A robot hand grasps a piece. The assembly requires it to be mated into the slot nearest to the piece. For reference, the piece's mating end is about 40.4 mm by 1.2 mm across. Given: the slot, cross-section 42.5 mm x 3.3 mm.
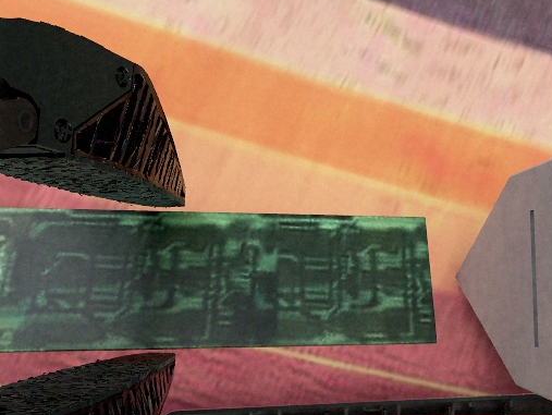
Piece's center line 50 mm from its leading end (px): (263, 277)
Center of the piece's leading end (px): (430, 277)
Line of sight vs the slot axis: 68 deg
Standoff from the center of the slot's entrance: 33 mm
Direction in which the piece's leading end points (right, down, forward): [0.97, 0.04, 0.23]
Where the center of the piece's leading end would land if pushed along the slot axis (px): (531, 276)
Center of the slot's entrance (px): (534, 277)

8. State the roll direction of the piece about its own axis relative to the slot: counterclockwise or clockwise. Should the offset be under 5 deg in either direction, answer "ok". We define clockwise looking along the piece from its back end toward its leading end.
Counterclockwise

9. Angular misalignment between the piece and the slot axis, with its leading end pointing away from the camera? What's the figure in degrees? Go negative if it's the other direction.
1

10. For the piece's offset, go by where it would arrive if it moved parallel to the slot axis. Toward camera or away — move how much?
2 mm toward the camera.

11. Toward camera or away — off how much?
2 mm away from the camera.

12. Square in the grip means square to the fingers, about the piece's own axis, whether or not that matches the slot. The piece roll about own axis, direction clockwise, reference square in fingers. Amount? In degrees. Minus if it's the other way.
-21
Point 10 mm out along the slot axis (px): (503, 278)
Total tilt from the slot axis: 1 deg
